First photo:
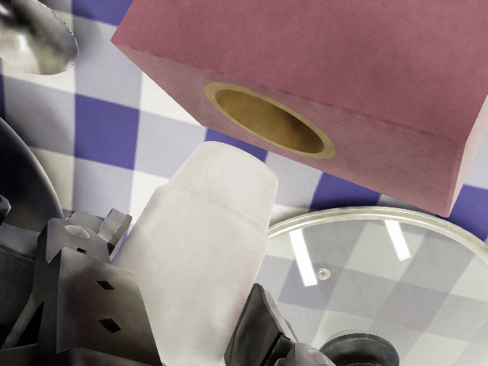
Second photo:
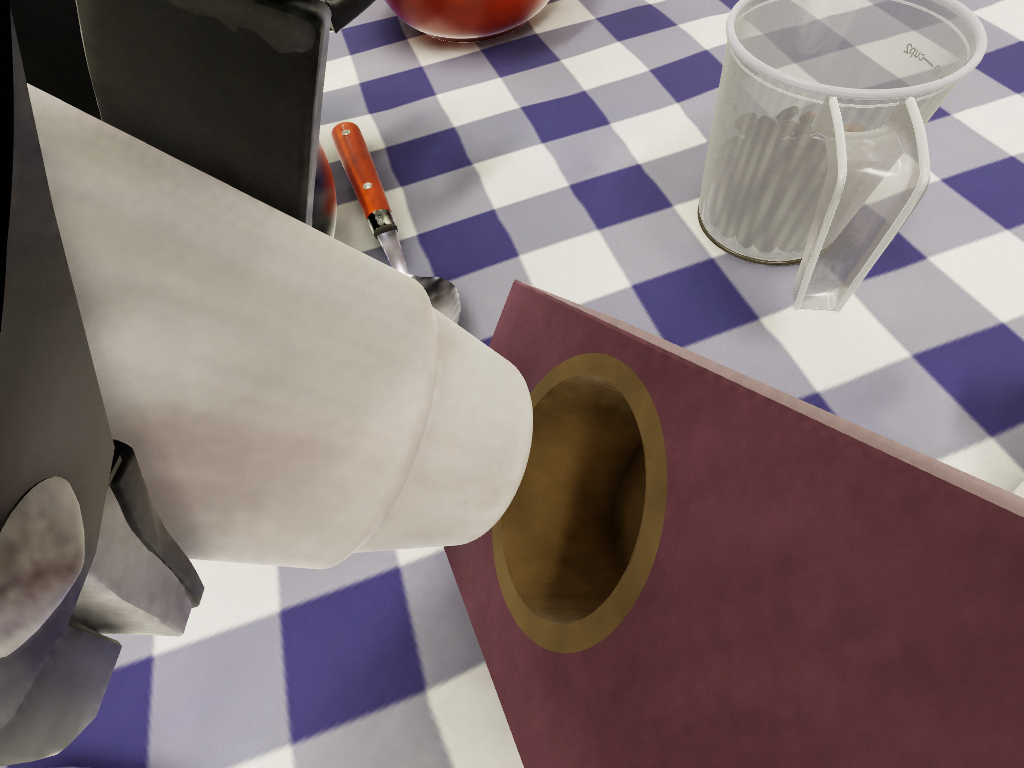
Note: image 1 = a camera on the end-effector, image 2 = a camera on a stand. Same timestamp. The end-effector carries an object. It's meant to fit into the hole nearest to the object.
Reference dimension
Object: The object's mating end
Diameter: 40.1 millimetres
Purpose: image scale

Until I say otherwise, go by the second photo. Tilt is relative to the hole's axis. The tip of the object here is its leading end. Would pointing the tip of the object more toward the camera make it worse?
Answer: No
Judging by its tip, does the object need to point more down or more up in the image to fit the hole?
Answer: up
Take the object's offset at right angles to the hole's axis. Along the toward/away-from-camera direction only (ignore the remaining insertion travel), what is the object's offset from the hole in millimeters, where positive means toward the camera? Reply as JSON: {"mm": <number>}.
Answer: {"mm": 1}
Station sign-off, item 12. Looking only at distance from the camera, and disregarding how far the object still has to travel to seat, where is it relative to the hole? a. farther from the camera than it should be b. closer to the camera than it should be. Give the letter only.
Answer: b
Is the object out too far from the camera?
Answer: No
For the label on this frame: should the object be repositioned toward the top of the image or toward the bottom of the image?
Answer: Bottom
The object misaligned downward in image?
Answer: No
